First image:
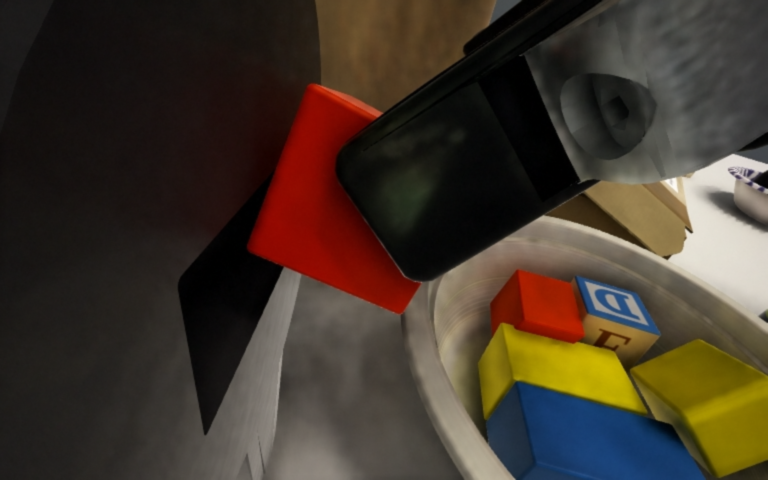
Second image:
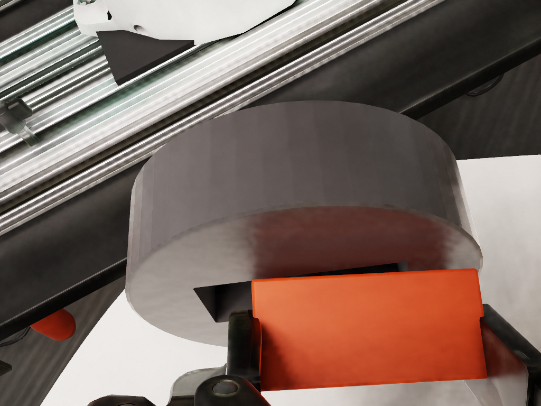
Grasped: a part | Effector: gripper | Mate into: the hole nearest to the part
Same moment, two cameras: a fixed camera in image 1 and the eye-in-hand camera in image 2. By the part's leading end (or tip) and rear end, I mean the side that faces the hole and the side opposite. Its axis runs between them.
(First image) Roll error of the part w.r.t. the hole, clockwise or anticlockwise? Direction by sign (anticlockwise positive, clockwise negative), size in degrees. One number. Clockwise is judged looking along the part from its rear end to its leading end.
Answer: -9

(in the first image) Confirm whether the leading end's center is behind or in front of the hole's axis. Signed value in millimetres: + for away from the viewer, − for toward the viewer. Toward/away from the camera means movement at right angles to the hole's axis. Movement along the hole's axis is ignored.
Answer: 7.8

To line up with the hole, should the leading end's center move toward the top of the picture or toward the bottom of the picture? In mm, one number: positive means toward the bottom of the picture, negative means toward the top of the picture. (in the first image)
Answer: 21.1

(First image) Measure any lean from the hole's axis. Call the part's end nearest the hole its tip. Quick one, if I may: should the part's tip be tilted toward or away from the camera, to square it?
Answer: Away

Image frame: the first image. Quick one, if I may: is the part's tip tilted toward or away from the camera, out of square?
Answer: Toward

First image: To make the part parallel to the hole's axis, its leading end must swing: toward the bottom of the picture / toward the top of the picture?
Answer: Down

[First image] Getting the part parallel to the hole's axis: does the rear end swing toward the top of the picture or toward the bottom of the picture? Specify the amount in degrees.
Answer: Up, 15°
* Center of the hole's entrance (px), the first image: (270, 241)
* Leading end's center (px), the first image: (312, 148)
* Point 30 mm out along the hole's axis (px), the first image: (413, 265)
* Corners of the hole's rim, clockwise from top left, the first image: (307, 131), (301, 229), (204, 438), (176, 281)
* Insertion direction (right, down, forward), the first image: [-0.98, -0.17, -0.09]
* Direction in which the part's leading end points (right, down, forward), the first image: [-0.89, -0.41, -0.18]
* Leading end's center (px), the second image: (357, 280)
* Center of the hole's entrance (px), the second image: (303, 294)
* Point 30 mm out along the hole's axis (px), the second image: (313, 394)
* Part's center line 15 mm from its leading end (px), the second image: (362, 335)
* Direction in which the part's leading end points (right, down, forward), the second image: [-0.05, -0.96, 0.27]
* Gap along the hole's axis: 4.1 mm
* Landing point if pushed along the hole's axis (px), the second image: (355, 267)
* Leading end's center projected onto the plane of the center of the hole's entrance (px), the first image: (293, 145)
